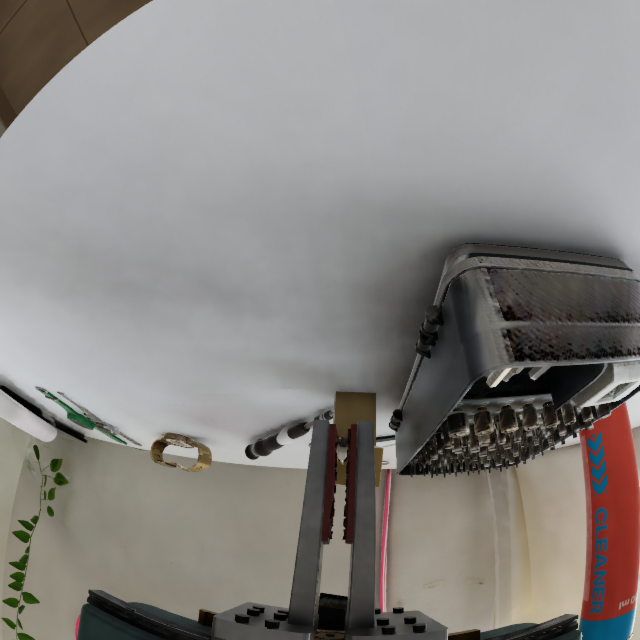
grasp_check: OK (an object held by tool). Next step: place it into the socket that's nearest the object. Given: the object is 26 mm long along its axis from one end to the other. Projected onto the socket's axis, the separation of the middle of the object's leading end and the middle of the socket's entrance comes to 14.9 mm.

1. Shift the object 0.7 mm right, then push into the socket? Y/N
No. Tilt the object's tail end 21° down in the image, pivoting on its leading end. Then make that move, and slide it straight in.

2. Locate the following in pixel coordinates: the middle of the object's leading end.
[341, 461]

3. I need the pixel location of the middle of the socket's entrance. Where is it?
[342, 459]

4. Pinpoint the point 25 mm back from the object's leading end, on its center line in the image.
[343, 442]

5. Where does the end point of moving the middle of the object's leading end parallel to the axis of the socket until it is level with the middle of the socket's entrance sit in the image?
[341, 458]

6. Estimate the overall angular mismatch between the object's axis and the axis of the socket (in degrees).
21°
